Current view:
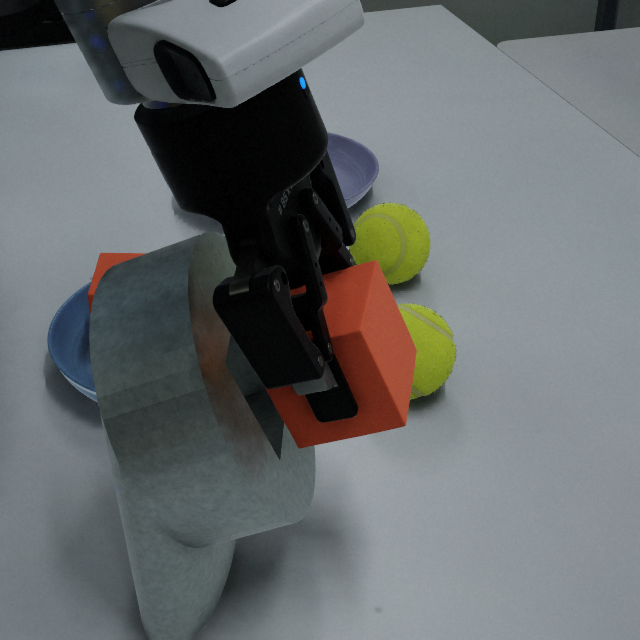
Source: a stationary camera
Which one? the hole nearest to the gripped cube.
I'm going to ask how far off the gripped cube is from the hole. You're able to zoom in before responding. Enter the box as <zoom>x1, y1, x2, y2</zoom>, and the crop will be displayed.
<zoom>120, 210, 450, 540</zoom>
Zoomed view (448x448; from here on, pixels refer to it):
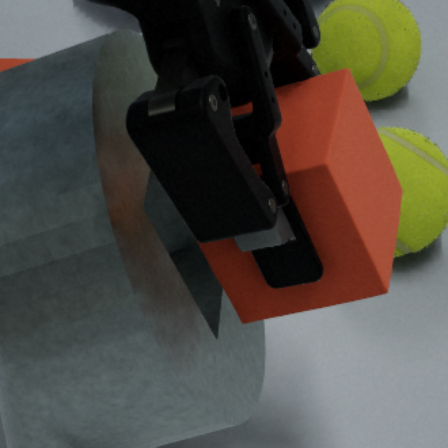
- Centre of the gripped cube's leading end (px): [225, 213]
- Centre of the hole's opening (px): [189, 222]
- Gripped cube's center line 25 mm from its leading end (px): [284, 199]
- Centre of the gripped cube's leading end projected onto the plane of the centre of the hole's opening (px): [189, 224]
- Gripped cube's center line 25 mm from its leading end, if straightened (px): [285, 194]

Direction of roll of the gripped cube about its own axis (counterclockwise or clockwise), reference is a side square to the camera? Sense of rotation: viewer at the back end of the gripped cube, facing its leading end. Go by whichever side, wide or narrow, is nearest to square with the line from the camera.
Counterclockwise

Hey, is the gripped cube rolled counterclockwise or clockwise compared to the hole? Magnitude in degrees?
1° clockwise

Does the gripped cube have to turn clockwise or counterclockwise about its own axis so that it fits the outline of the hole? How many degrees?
1° counterclockwise

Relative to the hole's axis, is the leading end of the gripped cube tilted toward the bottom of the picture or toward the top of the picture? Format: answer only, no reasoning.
Up

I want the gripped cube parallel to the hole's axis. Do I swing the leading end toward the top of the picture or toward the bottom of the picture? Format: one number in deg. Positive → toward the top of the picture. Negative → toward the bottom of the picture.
-4

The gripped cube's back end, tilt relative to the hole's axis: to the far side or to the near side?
Near side

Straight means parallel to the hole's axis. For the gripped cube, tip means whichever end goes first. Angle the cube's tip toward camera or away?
toward
